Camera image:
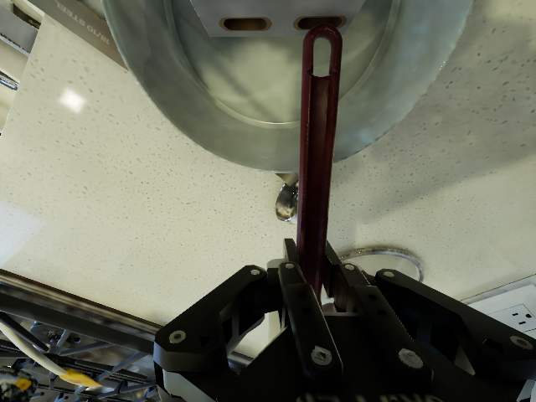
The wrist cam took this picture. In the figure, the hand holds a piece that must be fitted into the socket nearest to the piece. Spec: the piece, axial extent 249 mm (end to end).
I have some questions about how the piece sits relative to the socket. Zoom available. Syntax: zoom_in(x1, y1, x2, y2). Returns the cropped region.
zoom_in(210, 0, 410, 200)
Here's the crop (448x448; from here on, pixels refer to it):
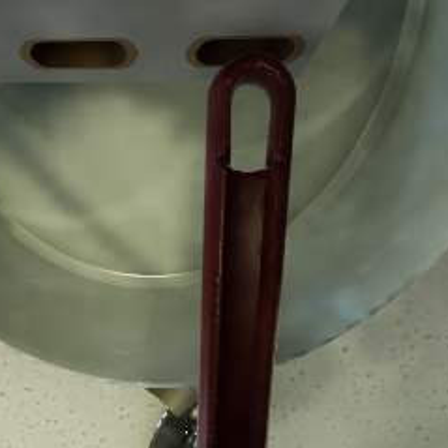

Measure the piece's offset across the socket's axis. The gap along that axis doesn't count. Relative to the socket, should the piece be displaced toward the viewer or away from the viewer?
Away from the viewer

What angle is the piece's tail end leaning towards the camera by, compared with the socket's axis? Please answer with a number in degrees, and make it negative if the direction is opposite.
-1

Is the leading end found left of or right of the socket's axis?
Right

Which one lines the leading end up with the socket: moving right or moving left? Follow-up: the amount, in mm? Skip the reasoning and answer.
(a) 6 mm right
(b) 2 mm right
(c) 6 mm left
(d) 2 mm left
d

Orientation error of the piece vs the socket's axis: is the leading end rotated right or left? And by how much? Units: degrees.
1° right

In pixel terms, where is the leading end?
(253, 54)

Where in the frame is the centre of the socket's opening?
(244, 52)

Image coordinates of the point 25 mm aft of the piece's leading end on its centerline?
(246, 175)

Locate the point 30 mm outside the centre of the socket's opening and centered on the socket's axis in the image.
(240, 191)

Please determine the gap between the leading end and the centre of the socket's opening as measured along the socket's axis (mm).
3

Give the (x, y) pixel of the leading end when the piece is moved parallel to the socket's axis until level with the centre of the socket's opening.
(254, 41)

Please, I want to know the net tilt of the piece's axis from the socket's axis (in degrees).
1
